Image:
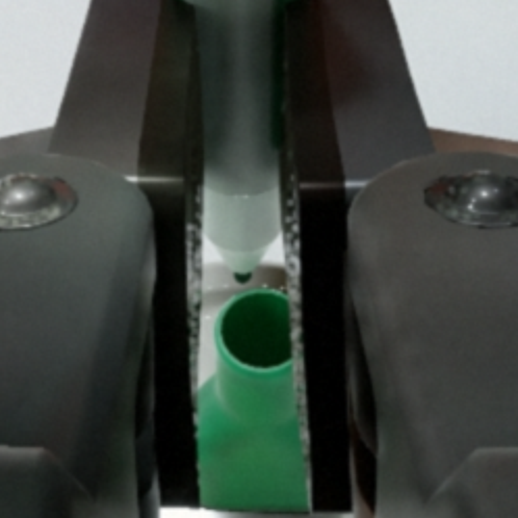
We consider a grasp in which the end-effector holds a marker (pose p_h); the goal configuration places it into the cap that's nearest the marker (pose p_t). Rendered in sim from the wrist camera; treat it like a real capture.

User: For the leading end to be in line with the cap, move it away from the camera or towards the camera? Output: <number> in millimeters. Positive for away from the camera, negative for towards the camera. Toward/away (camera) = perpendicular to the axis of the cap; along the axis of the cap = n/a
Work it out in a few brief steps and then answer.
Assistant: Leading end at (242, 285), cap at (262, 329)
Gap along the axis ≈ 14.1 mm
Pushed straight in, it lands at (242, 347)
Its miss has a component of 17.8 px towards the camera
Scale that way ≈ 8.16 px/mm
Offset = 17.8 / 8.16 = 2.2 mm
Final answer: 2.2
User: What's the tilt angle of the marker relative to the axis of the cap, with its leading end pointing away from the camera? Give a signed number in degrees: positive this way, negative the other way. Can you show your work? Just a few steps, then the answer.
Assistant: If it were straight, the marker would be seen about 29° from end-on
It's seen about 28° from end-on
Its rear end leans 29 - 28 = 1° towards the camera, so its leading end points away from the camera
Final answer: 1
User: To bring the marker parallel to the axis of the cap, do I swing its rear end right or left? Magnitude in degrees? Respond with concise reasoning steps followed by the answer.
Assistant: Leading end at (242, 285)
30 mm back along its center line: (240, 112)
If it were straight, that would be at (241, 109)
The difference has a component of 1.6 px left
At about 12.08 px/mm, that's 1.6 / 12.08 = 0.1 mm
Its rear end leans asin(0.1 / 30) = 0° that way
Final answer: 0 degrees
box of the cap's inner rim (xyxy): [220, 292, 304, 368]
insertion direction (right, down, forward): [0.04, 0.58, 0.81]
